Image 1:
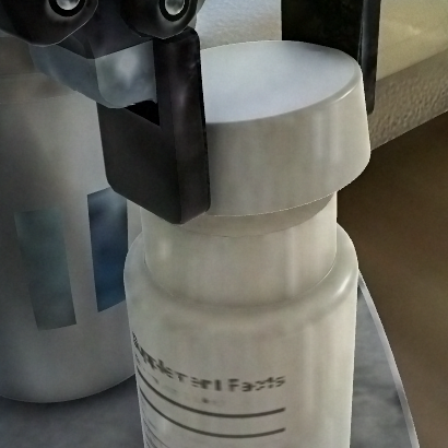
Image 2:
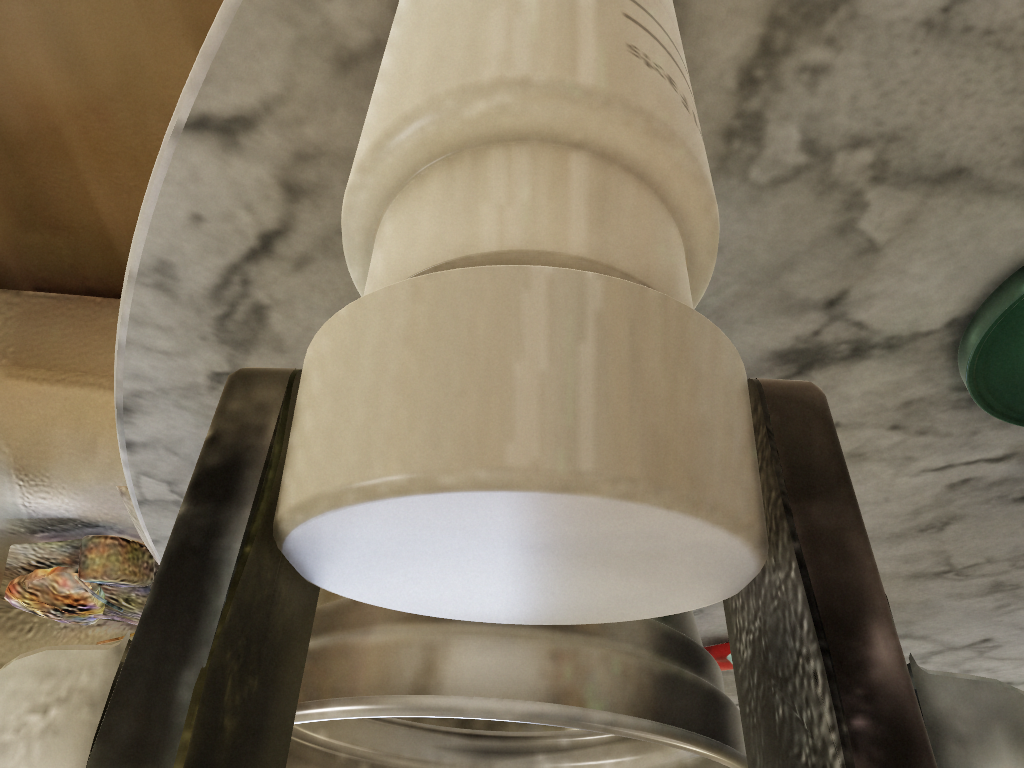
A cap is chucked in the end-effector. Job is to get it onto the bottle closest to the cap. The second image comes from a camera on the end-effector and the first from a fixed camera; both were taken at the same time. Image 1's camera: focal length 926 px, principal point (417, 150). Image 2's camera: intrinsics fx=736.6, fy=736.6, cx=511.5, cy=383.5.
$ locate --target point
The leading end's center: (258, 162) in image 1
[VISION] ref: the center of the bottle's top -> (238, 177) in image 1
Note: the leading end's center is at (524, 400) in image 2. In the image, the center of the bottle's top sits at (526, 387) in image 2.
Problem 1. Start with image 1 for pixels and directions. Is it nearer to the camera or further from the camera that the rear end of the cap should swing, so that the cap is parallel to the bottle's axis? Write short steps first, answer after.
Leading end at (258, 162)
10 mm back along its center line: (251, 117)
If it were straight, that would be at (257, 119)
The difference has a component of 2.9 px further from the camera
At about 2.47 px/mm, that's 2.9 / 2.47 = 1.2 mm
Its rear end leans asin(1.2 / 10) = 7° that way, so its leading end points nearer to the camera
Final answer: nearer

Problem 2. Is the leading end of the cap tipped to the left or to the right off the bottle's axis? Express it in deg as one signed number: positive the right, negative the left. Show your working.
Leading end at (258, 162)
10 mm back along its center line: (251, 117)
If it were straight, that would be at (257, 119)
The difference has a component of 6.3 px to the left
At about 5.07 px/mm, that's 6.3 / 5.07 = 1.2 mm
Its rear end leans asin(1.2 / 10) = 7° that way, so its leading end points to the right
Final answer: 7

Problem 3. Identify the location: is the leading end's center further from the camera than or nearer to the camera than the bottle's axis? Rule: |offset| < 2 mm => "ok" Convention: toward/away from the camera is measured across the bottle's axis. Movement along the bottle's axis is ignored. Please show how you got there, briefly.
Image 1: leading end at (258, 162), bottle at (238, 177)
Image 2: leading end at (524, 400), bottle at (526, 387)
Let g be the gap along the axis, d the offset away from image 1's camera, and s the offset to the right in image 1
s ≈ 4.1 mm
In image 1 it looks 3.1 mm out along the axis: 0.84 g + 0.55 d - 0.01 s = 3.1
In image 2 it looks -0.1 mm across the axis (right is positive): -0.7 d - 0.71 s = -0.1
Solving: g = 6.4 mm, d = -4.0 mm
Final answer: nearer

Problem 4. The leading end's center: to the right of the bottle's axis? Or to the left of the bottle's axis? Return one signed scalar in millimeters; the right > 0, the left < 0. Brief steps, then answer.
Leading end at (258, 162), bottle at (238, 177)
Gap along the axis ≈ 6.3 mm
Pushed straight on, it lands at (259, 187)
Its miss has a component of 20.0 px to the right
Scale that way ≈ 4.84 px/mm
Offset = 20.0 / 4.84 = 4.1 mm
Final answer: 4.1
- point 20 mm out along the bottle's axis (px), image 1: (236, 94)
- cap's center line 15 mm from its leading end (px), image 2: (521, 538)
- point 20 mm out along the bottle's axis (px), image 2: (521, 542)
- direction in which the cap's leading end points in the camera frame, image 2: [0.03, -0.87, 0.49]
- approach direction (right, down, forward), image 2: [0.04, -0.78, 0.63]
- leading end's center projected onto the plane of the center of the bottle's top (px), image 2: (526, 355)

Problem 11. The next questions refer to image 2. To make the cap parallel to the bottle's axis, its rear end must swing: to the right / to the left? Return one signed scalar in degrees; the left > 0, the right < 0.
0

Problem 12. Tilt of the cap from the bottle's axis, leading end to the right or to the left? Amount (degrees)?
0°
